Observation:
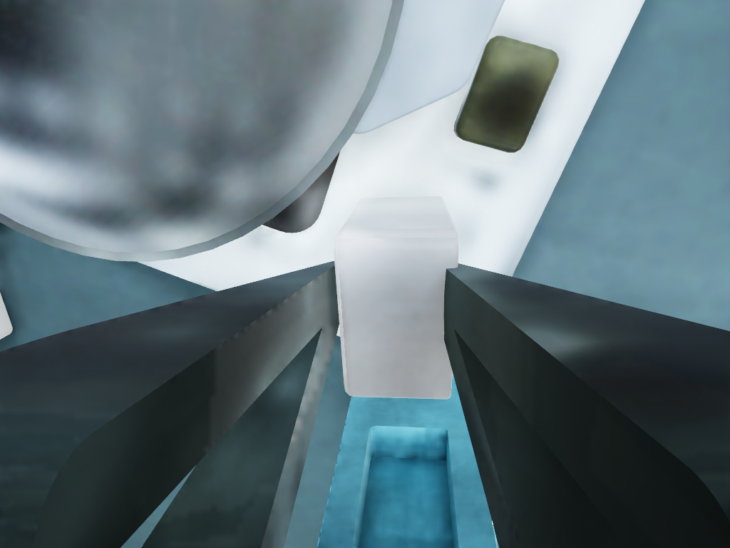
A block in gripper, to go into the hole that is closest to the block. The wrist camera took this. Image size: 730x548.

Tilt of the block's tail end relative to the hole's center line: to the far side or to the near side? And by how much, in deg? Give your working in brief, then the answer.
Leading end at (399, 351)
30 mm back along its center line: (398, 234)
If it were straight, that would be at (398, 232)
The difference has a component of 2.3 px to the near side
At about 1.1 px/mm, that's 2.3 / 1.1 = 2.1 mm
Its tail end leans asin(2.1 / 30) = 4° that way, so its leading end points to the far side
Answer: near side, 4 deg
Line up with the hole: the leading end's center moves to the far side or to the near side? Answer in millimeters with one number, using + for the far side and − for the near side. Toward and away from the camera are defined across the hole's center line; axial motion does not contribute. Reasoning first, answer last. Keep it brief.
Leading end at (399, 351), hole at (406, 479)
Gap along the axis ≈ 38.3 mm
Pushed straight in, it lands at (400, 477)
Its miss has a component of 1.2 px to the far side
Scale that way ≈ 2.71 px/mm
Offset = 1.2 / 2.71 = 0.4 mm
Answer: -0.4
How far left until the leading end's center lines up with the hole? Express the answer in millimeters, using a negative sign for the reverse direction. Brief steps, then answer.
Leading end at (399, 351), hole at (406, 479)
Gap along the axis ≈ 38.3 mm
Pushed straight in, it lands at (400, 477)
Its miss has a component of 6.5 px left
Scale that way ≈ 3.71 px/mm
Offset = 6.5 / 3.71 = 1.8 mm
Answer: -1.8
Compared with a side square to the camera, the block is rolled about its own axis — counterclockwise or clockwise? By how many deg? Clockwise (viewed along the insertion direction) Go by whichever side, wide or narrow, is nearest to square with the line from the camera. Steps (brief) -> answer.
Across its leading end, its midline runs from (355, 350) to (444, 352)
Square to the camera, that would run from (354, 351) to (444, 351)
So it's rolled about 2° clockwise
Answer: clockwise, 2 deg
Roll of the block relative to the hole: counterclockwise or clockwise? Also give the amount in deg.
counterclockwise, 1 deg
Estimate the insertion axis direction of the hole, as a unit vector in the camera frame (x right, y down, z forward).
[0.03, 0.95, 0.32]
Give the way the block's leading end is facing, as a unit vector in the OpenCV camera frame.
[0.04, 0.92, 0.39]
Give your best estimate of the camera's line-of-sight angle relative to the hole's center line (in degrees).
48 deg
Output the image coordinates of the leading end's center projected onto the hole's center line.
(406, 352)
